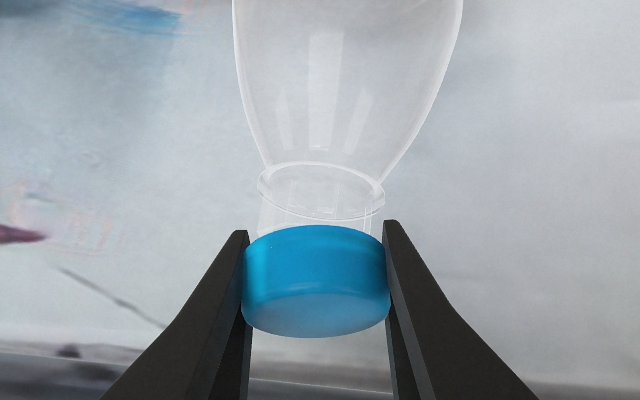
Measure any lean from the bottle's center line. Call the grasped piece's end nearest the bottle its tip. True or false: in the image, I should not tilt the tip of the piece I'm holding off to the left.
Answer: True
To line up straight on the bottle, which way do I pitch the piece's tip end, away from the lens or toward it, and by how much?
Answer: Toward the lens, 8°
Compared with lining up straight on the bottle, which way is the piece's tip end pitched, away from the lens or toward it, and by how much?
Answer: Away from the lens, 8°
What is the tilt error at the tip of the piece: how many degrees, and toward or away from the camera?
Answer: 8° away from the camera
